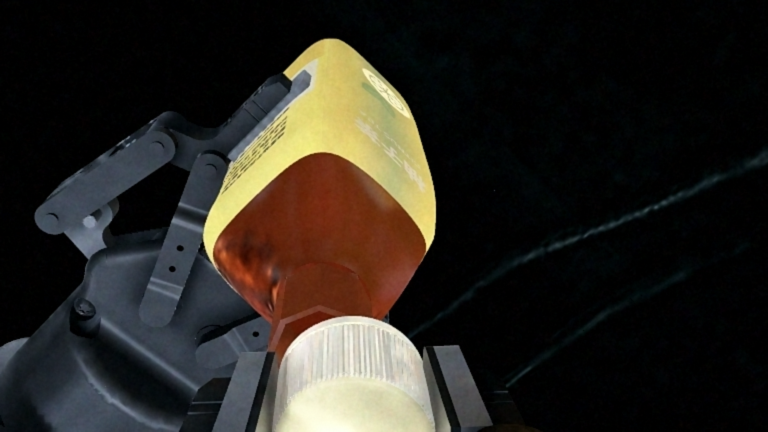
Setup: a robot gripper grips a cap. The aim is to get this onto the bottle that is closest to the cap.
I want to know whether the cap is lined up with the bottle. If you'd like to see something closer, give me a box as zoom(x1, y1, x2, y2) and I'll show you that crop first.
zoom(220, 172, 480, 432)
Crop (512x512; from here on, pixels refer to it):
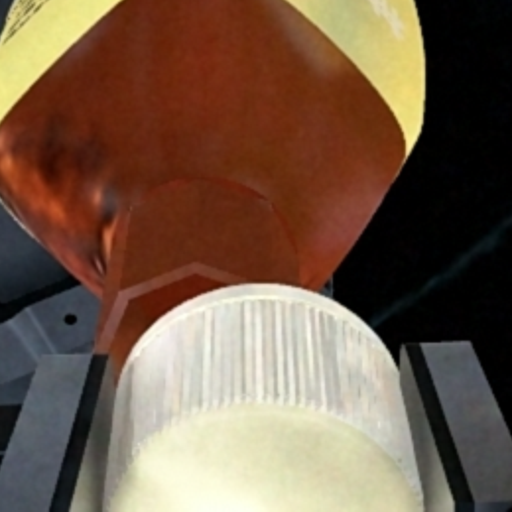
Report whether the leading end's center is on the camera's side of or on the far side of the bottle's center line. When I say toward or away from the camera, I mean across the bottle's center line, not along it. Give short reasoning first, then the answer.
Leading end at (262, 414), bottle at (199, 355)
Gap along the axis ≈ 17.0 mm
Pushed straight on, it lands at (259, 327)
Its miss has a component of 27.5 px towards the camera
Scale that way ≈ 7.35 px/mm
Offset = 27.5 / 7.35 = 3.7 mm
Final answer: Camera's side
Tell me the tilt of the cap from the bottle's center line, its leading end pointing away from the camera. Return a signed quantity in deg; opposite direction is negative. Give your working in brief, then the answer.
Leading end at (262, 414)
10 mm back along its center line: (263, 463)
If it were straight, that would be at (264, 473)
The difference has a component of 9.8 px towards the camera
At about 8.26 px/mm, that's 9.8 / 8.26 = 1.2 mm
Its back end leans asin(1.2 / 10) = 7° that way, so its leading end points away from the camera
Final answer: 7
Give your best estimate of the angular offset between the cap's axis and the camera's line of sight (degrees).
28
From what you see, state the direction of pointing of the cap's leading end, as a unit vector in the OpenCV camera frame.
[-0.05, -0.28, 0.96]
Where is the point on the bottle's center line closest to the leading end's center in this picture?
(196, 444)
